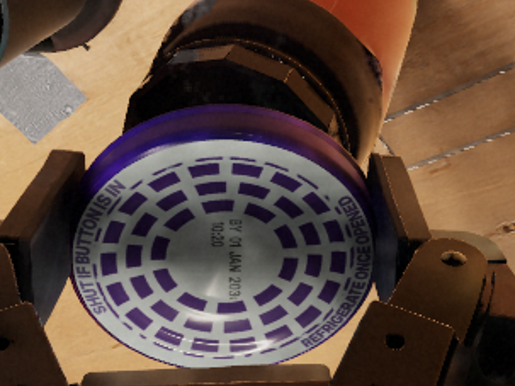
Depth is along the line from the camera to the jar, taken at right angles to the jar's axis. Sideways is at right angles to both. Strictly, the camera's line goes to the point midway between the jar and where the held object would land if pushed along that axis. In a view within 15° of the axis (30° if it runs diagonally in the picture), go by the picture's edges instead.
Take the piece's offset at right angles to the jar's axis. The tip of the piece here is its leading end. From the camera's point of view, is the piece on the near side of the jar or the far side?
The near side.

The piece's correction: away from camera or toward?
Away from the camera.

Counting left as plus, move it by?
8.2 mm

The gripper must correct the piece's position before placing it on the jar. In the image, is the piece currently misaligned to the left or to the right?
To the right

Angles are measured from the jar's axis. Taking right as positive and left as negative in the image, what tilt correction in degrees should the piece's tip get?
17°
